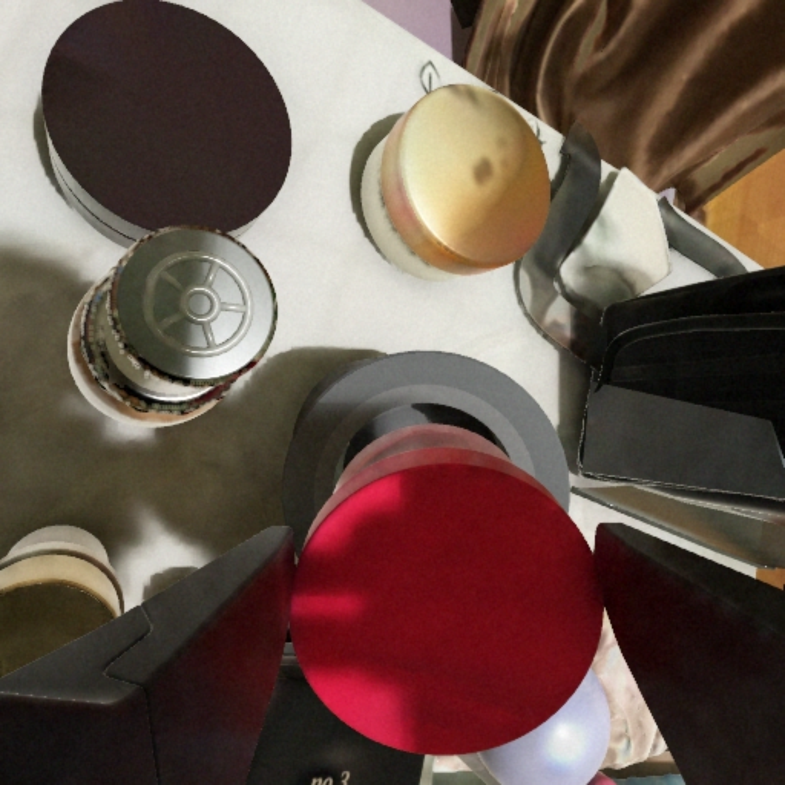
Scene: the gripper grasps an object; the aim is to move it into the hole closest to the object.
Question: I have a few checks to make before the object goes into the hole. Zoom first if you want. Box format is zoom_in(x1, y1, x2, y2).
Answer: zoom_in(230, 340, 640, 750)
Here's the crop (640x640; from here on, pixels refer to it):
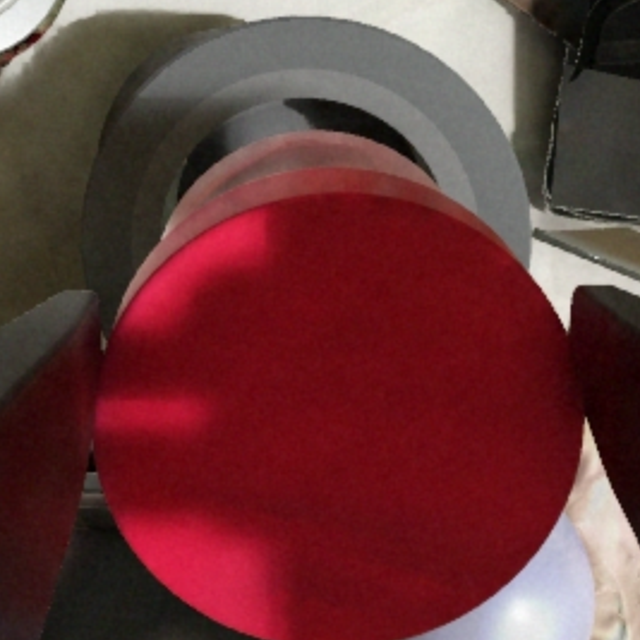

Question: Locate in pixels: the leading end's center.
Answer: (312, 281)

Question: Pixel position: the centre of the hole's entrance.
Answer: (304, 242)

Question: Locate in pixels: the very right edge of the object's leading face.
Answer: (469, 281)

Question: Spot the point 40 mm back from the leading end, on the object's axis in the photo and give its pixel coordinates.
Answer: (335, 416)

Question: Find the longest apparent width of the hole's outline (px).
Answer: 291 px

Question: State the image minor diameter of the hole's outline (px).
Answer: 284 px

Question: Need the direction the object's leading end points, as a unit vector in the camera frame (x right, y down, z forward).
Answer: [0.00, -0.17, 0.99]

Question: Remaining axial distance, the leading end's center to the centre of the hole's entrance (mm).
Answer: Unclear from nearly end-on: probably 12 to 30 mm. A side view would help.

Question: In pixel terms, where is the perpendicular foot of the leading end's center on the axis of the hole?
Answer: (308, 281)

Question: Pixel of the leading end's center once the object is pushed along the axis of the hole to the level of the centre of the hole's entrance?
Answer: (308, 242)

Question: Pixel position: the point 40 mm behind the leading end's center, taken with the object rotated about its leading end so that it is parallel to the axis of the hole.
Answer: (325, 383)

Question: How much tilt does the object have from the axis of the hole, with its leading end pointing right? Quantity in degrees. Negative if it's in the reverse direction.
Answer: -2

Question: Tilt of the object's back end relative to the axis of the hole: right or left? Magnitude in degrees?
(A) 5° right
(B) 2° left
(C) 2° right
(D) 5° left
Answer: C

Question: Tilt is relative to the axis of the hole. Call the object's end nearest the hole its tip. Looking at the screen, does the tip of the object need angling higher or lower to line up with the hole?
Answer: Lower

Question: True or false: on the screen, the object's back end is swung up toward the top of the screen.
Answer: False
